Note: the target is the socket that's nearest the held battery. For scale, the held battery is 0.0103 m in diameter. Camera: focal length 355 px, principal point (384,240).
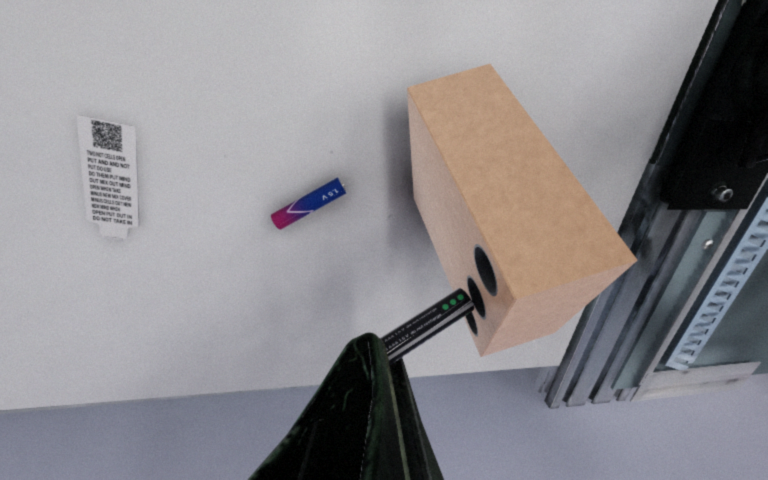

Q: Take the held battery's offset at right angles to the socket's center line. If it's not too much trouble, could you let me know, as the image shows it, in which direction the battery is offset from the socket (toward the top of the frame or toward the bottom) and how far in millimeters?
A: Toward the top of the frame, 0.7 mm
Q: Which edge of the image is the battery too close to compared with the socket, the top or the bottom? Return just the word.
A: top
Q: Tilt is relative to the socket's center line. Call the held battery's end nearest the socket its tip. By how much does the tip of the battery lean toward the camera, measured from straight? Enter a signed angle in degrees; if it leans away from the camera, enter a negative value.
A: -5.2°
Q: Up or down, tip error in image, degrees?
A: Up 14.3°
